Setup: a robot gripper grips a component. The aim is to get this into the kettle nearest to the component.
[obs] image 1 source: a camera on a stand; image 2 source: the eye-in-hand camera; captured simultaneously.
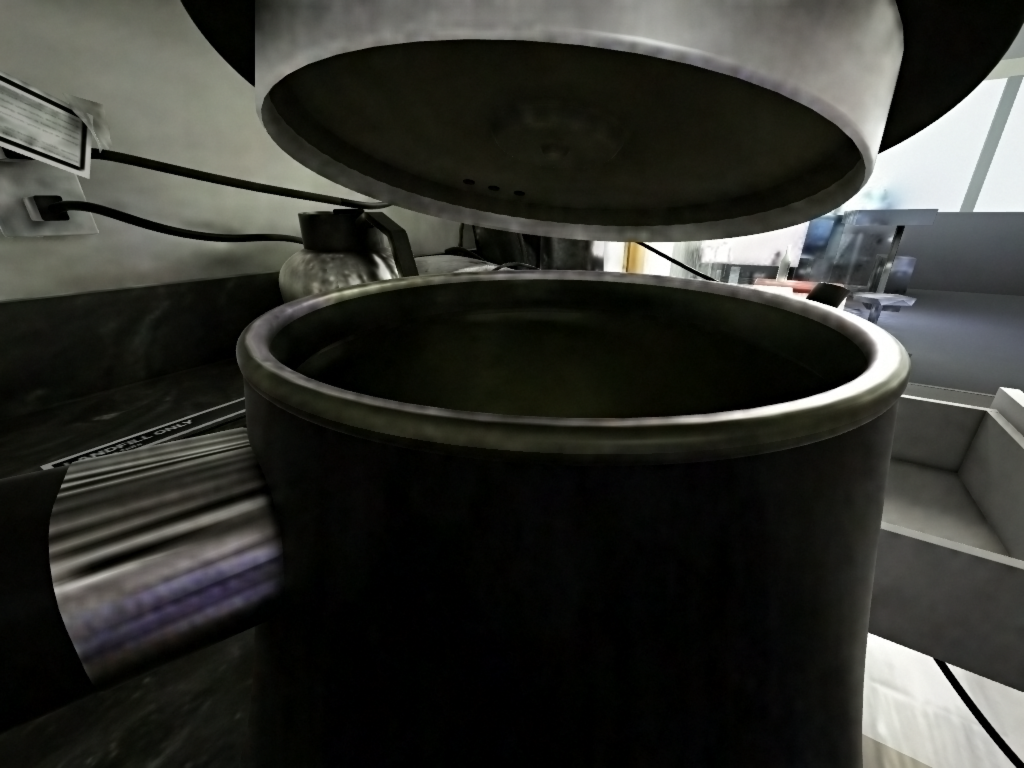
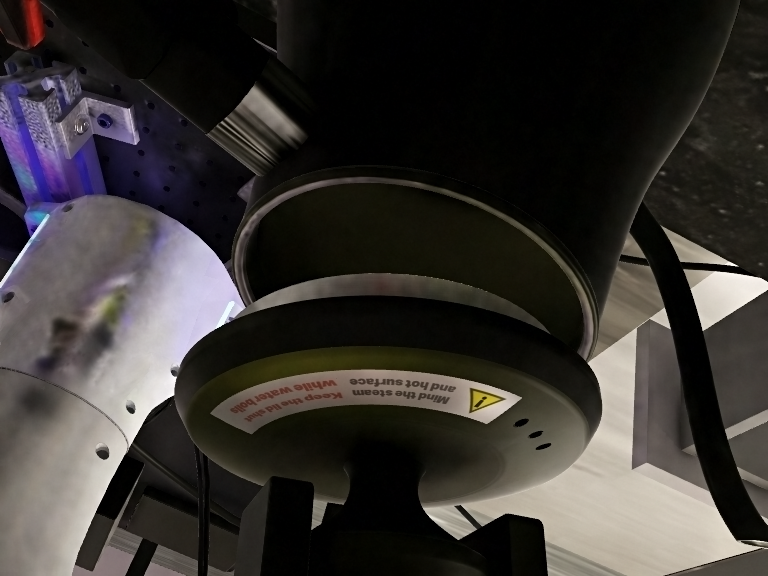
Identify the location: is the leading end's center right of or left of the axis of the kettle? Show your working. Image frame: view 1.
Leading end at (549, 195), kettle at (551, 302)
Gap along the axis ≈ 14.7 mm
Pushed straight in, it lands at (546, 302)
Its miss has a component of 5.6 px left
Scale that way ≈ 6.67 px/mm
Offset = 5.6 / 6.67 = 0.8 mm
=> Left
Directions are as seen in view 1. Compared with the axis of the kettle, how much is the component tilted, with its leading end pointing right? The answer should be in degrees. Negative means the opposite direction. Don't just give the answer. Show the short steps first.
Leading end at (549, 195)
20 mm back along its center line: (570, 30)
If it were straight, that would be at (554, 12)
The difference has a component of 16.7 px right
At about 8.12 px/mm, that's 16.7 / 8.12 = 2.1 mm
Its rear end leans asin(2.1 / 20) = 6° that way, so its leading end points left
=> -6
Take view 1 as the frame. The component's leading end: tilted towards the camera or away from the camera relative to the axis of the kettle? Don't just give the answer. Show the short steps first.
If it were straight, the component would be seen about 92° from end-on
It's seen about 104° from end-on
Its rear end leans 104 - 92 = 12° away from the camera, so its leading end points towards the camera
=> Towards
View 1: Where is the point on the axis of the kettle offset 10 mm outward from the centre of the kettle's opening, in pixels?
(554, 232)
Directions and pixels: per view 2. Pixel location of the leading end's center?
(388, 368)
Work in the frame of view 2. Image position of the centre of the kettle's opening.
(405, 316)
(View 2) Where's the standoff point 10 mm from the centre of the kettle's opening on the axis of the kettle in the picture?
(394, 353)
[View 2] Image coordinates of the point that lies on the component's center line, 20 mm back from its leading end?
(384, 462)
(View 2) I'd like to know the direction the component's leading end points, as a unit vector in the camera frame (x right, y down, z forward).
[0.04, -0.83, 0.56]
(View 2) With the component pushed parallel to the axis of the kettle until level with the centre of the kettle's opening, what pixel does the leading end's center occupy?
(405, 314)
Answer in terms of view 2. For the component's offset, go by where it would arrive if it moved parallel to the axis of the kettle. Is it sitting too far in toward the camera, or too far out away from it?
Too far in toward the camera
